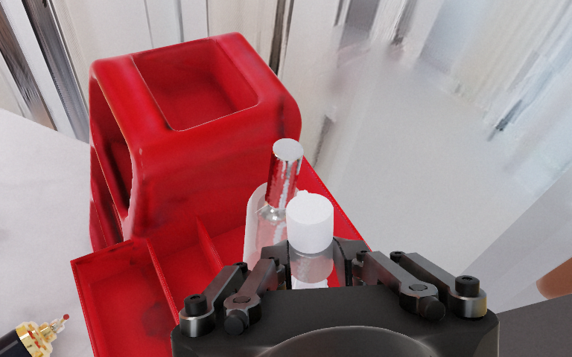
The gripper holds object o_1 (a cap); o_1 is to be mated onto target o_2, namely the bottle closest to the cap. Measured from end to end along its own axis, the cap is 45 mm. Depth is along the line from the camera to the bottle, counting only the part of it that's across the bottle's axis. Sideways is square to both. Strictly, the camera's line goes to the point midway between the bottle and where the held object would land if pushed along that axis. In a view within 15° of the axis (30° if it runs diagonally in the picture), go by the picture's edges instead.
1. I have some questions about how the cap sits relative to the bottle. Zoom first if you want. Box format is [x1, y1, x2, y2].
[240, 180, 400, 340]
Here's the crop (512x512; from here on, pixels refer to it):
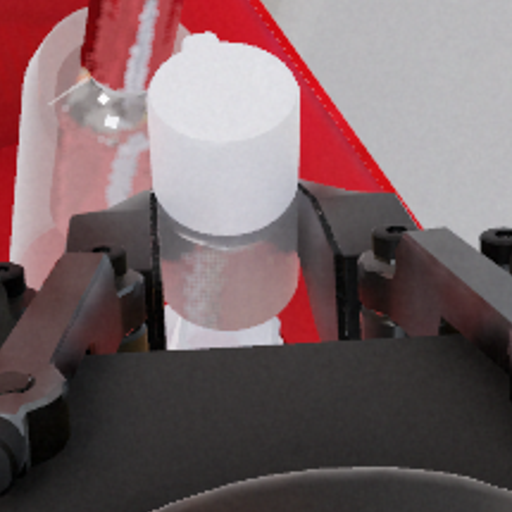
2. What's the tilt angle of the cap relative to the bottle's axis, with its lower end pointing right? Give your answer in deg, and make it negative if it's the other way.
14
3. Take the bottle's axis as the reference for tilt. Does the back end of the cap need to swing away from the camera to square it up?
No
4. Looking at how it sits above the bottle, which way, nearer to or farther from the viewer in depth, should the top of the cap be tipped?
Toward the viewer
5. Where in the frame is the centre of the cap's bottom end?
(227, 276)
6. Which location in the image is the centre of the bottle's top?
(229, 331)
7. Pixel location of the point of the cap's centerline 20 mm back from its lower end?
(225, 198)
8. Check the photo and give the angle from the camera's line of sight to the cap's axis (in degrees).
40
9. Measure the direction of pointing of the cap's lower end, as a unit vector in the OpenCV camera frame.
[0.05, 0.78, 0.62]
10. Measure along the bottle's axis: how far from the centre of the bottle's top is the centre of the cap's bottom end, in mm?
21.2 mm
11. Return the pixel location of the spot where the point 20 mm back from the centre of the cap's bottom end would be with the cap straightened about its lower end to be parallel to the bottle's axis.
(247, 221)
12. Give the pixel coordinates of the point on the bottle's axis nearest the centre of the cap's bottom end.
(249, 281)
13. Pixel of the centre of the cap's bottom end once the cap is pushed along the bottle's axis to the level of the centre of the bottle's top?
(208, 326)
